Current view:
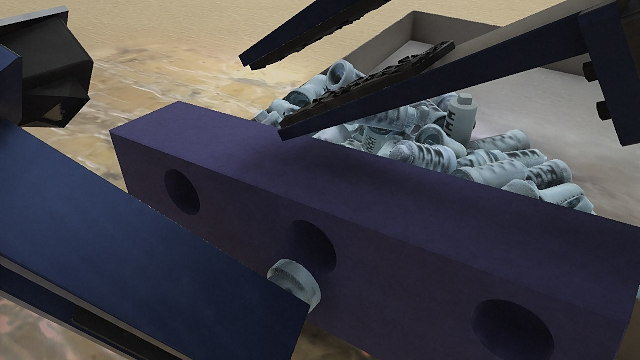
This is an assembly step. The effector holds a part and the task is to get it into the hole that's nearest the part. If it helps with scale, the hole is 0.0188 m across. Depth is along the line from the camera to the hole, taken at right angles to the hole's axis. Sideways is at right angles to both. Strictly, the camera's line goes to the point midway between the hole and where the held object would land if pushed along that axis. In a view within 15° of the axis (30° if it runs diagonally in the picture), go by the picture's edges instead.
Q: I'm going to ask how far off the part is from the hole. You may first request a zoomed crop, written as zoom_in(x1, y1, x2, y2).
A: zoom_in(220, 180, 390, 350)
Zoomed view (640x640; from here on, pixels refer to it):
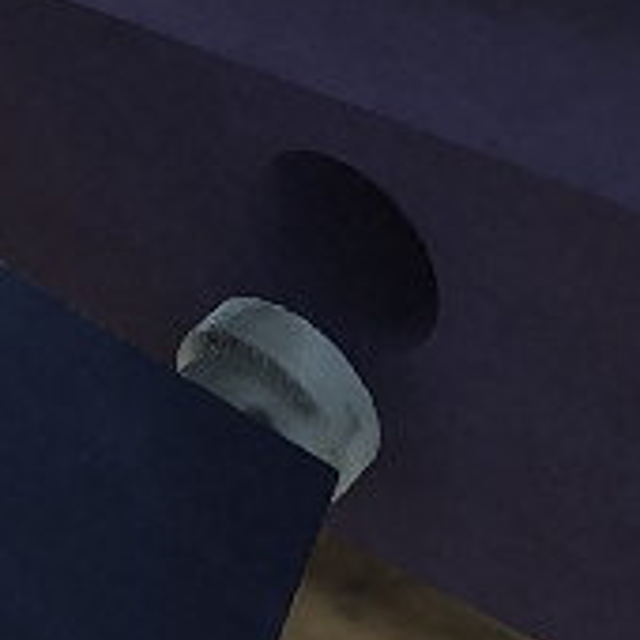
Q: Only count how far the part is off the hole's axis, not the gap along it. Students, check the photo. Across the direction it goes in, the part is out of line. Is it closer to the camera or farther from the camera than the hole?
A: Farther
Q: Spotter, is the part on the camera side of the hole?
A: No
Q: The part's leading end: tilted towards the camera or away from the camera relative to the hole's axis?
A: Towards
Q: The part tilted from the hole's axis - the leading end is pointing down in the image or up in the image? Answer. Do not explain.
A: Up
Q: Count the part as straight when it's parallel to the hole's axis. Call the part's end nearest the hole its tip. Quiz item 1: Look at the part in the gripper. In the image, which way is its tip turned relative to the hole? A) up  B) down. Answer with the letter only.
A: A
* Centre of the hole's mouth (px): [340, 254]
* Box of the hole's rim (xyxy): [246, 149, 439, 355]
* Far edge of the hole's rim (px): [290, 301]
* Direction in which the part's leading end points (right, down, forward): [0.60, -0.51, 0.62]
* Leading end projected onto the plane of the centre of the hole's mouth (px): [319, 359]
